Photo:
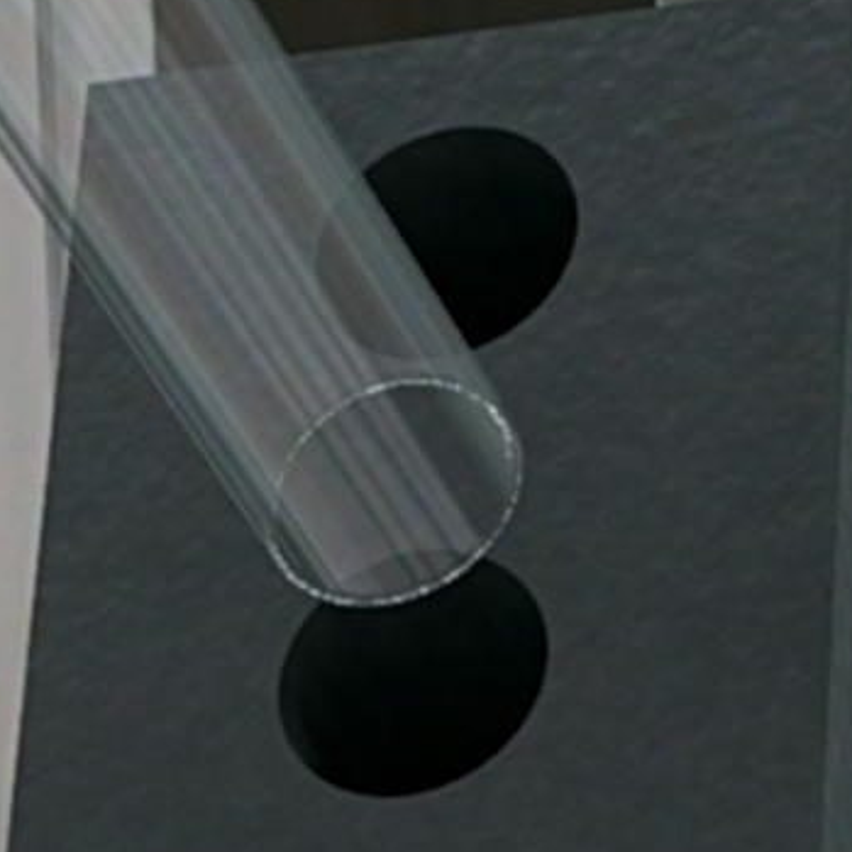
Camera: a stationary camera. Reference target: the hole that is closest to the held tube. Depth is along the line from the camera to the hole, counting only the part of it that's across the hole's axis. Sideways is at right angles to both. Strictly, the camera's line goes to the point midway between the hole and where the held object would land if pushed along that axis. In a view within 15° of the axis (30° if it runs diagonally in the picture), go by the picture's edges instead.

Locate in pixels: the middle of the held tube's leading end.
(394, 490)
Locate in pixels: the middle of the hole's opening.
(412, 672)
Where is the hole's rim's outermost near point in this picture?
(475, 771)
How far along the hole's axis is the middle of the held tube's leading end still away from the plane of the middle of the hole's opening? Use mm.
13 mm
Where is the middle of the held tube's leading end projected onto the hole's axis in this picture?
(352, 580)
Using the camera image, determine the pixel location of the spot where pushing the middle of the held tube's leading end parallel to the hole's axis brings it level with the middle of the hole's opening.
(453, 583)
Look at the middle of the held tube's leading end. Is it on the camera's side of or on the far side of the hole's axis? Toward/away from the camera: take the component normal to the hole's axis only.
far side
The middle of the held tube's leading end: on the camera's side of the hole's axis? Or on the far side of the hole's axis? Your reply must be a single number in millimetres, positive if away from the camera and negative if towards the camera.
5
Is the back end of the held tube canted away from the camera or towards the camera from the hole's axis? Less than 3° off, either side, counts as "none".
none
